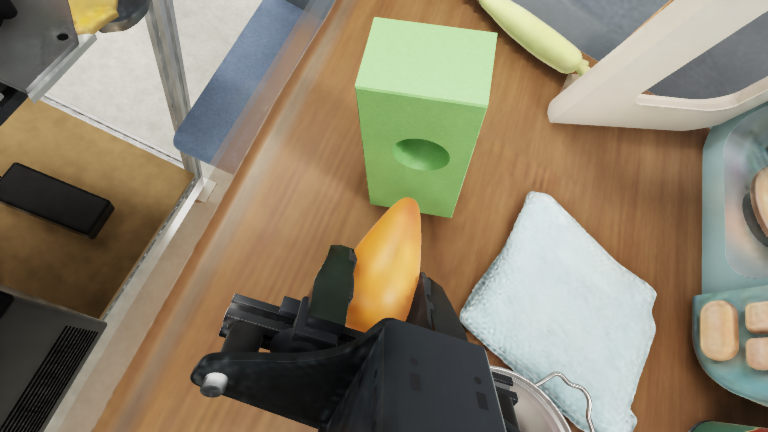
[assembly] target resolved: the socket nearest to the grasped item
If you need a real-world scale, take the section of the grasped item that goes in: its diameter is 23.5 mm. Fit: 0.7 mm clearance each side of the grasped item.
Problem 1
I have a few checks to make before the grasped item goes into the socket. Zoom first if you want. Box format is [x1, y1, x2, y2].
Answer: [220, 10, 560, 350]
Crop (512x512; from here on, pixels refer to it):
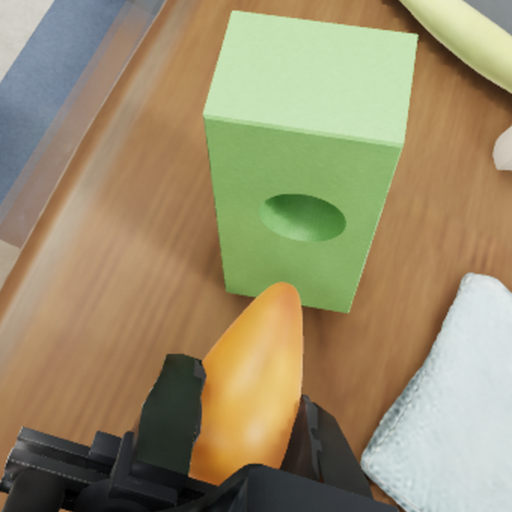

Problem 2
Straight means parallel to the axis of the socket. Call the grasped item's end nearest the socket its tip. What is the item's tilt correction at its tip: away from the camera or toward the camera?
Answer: The tip needs 11.1° away from the camera.

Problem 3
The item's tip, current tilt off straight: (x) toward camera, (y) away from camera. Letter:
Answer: x

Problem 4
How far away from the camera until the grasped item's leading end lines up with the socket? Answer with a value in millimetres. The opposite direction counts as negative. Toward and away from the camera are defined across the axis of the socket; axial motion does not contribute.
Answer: -4.1

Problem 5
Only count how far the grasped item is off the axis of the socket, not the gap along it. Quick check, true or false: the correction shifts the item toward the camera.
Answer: True

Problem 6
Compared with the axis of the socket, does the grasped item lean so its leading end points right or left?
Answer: right

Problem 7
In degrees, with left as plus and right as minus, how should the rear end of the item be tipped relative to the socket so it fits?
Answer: -9.7°

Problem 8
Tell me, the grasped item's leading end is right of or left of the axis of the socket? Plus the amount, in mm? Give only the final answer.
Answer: left, 0.4 mm

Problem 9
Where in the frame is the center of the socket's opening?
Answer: (302, 219)

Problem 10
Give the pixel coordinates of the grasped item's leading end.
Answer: (288, 283)

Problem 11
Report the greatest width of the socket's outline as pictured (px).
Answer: 88 px

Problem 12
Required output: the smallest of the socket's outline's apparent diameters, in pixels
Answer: 46 px

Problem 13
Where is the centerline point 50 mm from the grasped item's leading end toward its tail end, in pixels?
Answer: (222, 454)

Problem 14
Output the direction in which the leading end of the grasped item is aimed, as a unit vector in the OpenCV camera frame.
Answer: [0.36, -0.92, 0.18]

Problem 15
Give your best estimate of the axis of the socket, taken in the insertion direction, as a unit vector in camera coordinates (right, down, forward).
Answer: [0.20, -0.90, 0.38]

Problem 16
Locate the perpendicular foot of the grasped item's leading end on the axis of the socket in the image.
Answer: (290, 277)

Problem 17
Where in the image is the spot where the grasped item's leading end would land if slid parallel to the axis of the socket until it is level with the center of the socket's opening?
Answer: (299, 226)
